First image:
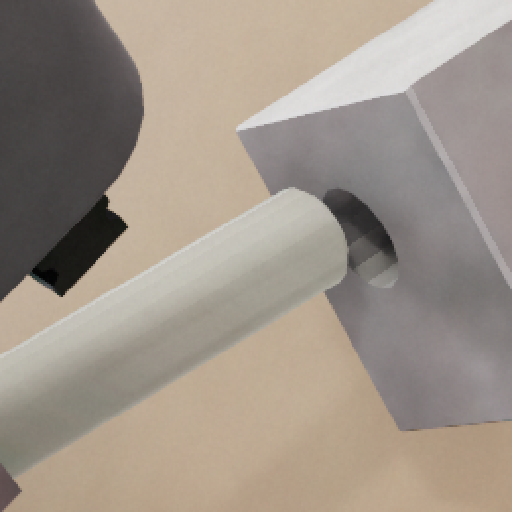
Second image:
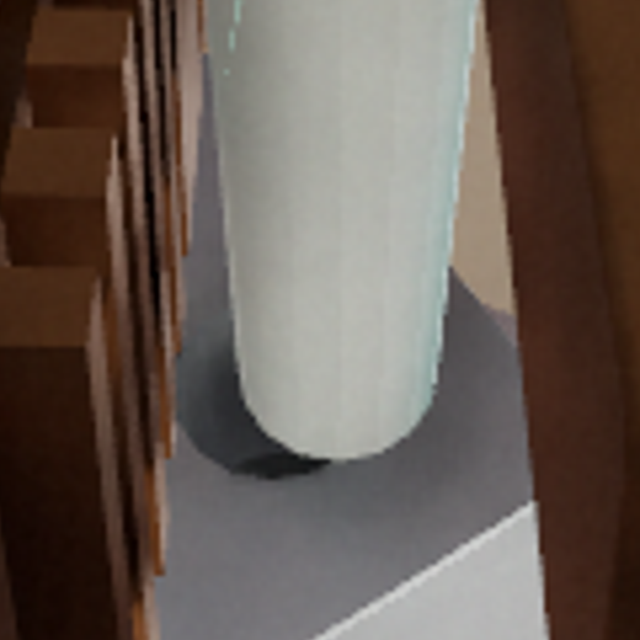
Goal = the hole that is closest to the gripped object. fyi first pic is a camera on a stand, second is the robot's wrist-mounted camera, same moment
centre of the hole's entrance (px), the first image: (359, 238)
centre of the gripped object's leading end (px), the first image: (318, 231)
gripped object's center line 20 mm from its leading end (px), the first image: (161, 324)
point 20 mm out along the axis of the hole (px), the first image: (205, 341)
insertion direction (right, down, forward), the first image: [0.74, -0.48, 0.48]
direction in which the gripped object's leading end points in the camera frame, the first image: [0.75, -0.43, 0.50]
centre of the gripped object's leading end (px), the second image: (338, 376)
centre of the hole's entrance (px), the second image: (273, 387)
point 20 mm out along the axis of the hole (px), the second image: (261, 205)
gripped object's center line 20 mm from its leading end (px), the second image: (339, 209)
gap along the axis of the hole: 0.002 m
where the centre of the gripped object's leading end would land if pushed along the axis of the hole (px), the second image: (338, 393)
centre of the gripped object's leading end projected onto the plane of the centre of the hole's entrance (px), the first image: (335, 220)

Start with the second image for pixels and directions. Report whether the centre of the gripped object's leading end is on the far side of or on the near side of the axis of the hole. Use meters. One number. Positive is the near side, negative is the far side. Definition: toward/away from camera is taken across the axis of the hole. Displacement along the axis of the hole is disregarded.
0.001

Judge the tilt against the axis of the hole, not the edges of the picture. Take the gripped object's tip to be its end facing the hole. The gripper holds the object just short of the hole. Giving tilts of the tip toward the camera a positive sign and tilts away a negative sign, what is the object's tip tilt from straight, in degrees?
-3°

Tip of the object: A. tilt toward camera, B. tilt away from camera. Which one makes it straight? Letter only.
A
